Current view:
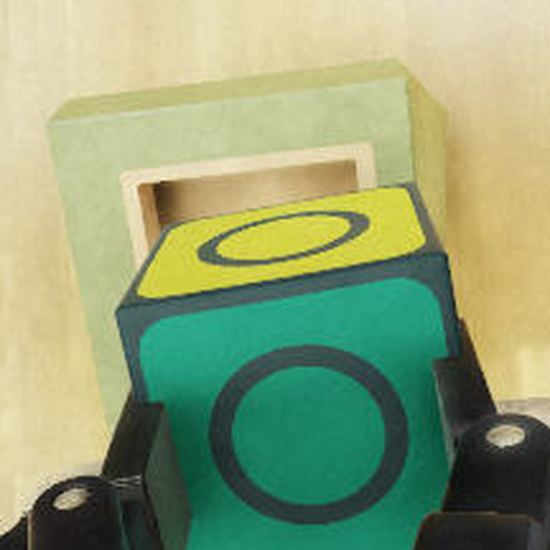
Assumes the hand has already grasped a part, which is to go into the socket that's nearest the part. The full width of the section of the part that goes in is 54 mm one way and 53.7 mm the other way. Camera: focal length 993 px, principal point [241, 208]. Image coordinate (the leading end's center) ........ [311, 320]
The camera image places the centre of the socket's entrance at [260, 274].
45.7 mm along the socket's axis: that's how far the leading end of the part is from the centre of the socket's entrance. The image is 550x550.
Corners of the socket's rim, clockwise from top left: [135, 184], [358, 157], [379, 359], [170, 380]
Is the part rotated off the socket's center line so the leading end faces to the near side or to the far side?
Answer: Far side
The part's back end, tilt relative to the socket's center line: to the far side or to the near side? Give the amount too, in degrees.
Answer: 5° to the near side
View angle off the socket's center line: 23°
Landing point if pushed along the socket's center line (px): [308, 245]
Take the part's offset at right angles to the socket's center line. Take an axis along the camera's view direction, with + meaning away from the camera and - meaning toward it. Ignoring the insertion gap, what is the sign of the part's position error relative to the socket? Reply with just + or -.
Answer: -
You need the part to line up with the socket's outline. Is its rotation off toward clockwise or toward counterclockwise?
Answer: It's off toward counterclockwise.
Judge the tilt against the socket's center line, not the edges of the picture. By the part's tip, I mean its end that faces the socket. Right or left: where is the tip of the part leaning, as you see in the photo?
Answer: right
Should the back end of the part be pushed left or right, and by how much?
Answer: Right, 2°
